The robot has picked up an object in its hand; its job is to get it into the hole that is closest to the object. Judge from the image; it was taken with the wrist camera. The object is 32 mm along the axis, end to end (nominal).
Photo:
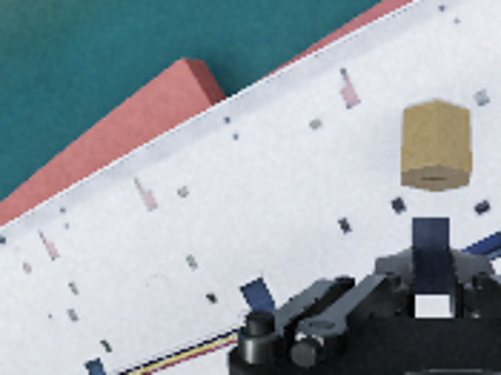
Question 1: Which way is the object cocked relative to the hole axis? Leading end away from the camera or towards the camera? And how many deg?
Towards, 5°
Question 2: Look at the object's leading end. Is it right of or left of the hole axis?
Left
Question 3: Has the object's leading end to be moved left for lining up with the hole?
No
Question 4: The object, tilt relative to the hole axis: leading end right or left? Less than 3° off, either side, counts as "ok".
ok
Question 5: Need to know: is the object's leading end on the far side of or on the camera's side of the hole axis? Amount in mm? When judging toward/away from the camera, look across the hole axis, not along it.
Can't tell exactly from this view: probably between 8.0 mm to the camera's side and 6.0 mm to the far side. I'd look again from closer, or from another side.
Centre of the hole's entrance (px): (435, 179)
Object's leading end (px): (430, 216)
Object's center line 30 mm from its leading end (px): (430, 291)
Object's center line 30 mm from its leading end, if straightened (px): (429, 290)
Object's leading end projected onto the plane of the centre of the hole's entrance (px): (430, 177)
